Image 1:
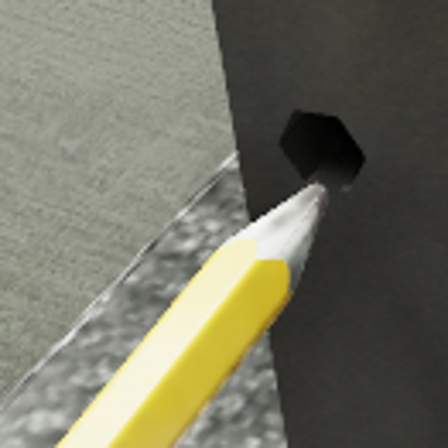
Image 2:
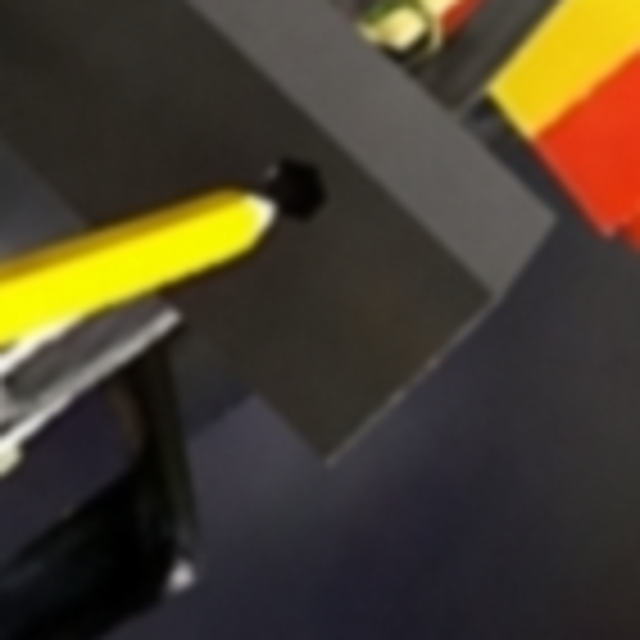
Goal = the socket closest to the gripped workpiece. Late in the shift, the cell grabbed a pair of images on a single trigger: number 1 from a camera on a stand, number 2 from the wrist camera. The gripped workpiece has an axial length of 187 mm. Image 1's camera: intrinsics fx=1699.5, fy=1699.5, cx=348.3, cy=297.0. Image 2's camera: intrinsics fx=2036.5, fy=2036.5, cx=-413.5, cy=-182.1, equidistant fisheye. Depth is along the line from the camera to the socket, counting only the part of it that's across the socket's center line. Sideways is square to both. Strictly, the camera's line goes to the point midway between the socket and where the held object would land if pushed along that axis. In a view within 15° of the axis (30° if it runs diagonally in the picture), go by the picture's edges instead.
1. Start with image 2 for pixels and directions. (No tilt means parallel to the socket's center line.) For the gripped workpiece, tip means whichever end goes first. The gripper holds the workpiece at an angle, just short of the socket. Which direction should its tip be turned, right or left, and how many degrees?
Left, 4 degrees

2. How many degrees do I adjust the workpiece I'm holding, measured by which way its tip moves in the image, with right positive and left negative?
-4°

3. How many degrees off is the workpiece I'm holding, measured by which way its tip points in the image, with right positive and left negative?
4°

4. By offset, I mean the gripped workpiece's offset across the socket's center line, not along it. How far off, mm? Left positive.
1.8 mm

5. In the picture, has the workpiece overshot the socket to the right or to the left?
It has overshot to the left.

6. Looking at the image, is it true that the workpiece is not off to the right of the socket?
Yes

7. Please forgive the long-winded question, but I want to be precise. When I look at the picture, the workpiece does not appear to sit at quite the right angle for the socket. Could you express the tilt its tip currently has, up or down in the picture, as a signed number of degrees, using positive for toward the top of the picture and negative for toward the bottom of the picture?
-9°

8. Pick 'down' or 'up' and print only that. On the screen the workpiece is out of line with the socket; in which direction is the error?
down

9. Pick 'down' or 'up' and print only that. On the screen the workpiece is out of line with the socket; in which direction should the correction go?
up
